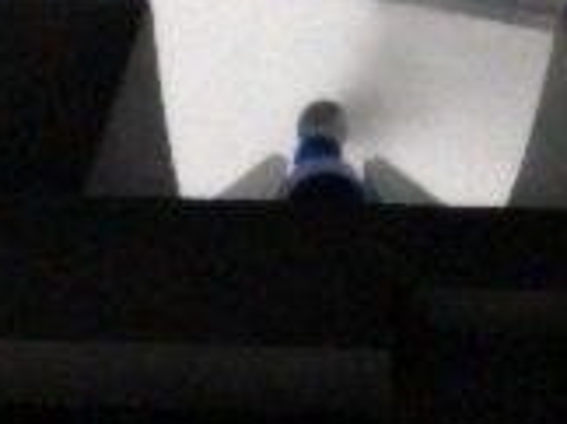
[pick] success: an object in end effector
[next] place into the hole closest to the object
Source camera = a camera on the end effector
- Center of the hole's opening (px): (324, 128)
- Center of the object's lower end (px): (317, 160)
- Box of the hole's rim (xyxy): [298, 100, 350, 156]
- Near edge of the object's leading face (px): (312, 134)
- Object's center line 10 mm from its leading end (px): (320, 180)
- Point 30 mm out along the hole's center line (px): (340, 208)
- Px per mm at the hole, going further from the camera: 6.2
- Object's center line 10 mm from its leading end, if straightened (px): (322, 187)
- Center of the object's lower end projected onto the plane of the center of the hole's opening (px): (314, 143)
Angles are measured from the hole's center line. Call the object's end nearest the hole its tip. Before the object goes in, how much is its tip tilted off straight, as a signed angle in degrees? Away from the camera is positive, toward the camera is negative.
+5.9°
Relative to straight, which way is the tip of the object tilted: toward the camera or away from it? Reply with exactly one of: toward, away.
away
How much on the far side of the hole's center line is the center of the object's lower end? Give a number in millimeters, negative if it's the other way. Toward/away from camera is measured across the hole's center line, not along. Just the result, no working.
2.0
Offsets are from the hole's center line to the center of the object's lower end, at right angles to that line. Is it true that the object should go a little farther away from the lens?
No
